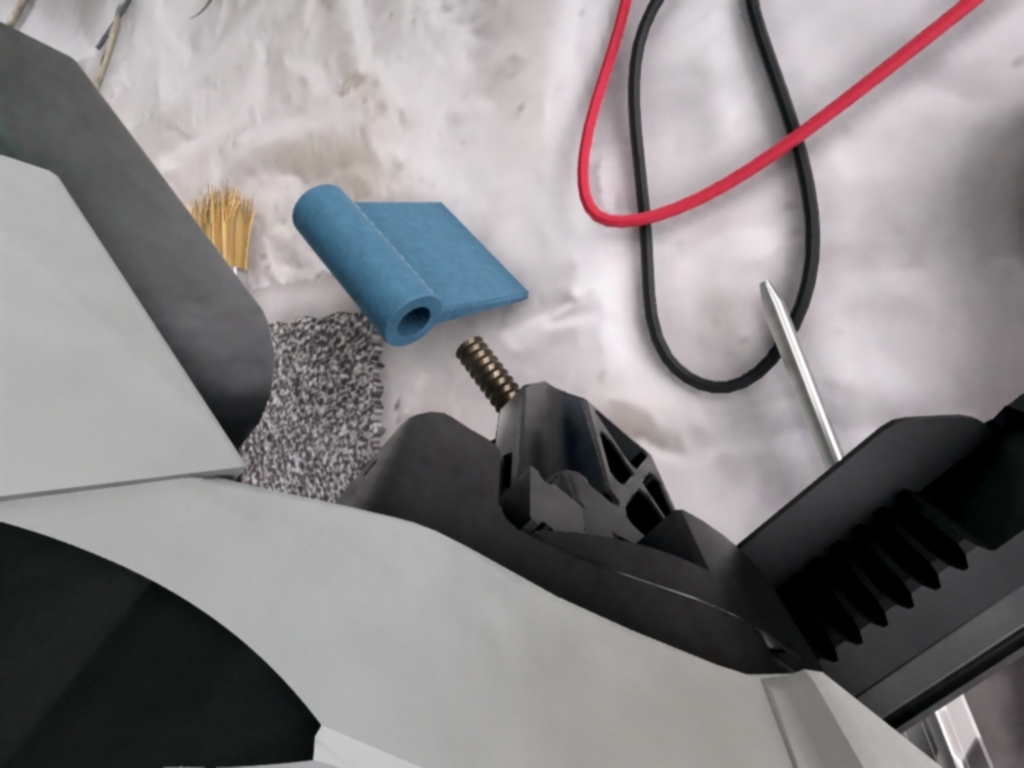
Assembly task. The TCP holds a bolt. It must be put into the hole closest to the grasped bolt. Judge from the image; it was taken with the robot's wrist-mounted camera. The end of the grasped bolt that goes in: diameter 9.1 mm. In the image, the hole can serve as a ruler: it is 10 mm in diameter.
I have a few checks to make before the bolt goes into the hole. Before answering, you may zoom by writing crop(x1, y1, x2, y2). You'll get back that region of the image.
crop(370, 230, 570, 430)
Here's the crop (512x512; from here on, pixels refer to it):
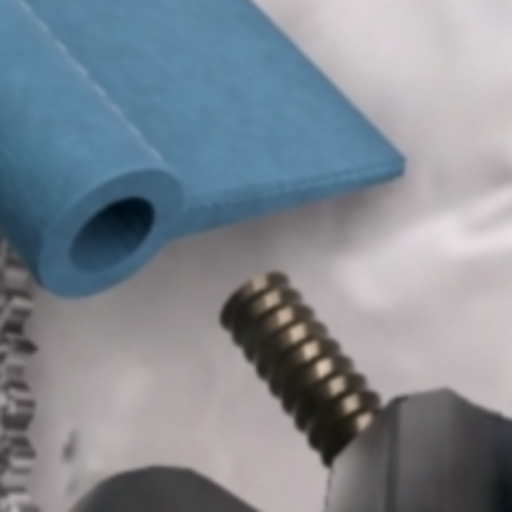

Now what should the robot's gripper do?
Swing the bolt's back end 4° to the right and 5° further from the camera, pivoting on its leading end. Move the bolt 6.5 mm to the left and 5.0 mm nearer to the camera. Then slide it straight in.

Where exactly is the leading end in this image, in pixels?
(255, 302)

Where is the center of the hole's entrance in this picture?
(112, 235)

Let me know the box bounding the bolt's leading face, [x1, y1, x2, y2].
[219, 272, 290, 332]

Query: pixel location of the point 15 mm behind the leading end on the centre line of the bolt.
(336, 410)

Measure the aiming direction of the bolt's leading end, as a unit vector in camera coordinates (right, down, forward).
[-0.55, -0.72, 0.43]

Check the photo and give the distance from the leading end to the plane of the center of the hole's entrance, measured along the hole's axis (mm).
13.5 mm

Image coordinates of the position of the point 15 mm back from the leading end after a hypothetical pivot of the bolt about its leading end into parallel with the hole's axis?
(347, 408)

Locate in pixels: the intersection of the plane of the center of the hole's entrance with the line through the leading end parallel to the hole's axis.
(178, 214)

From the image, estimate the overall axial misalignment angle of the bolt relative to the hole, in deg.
6°
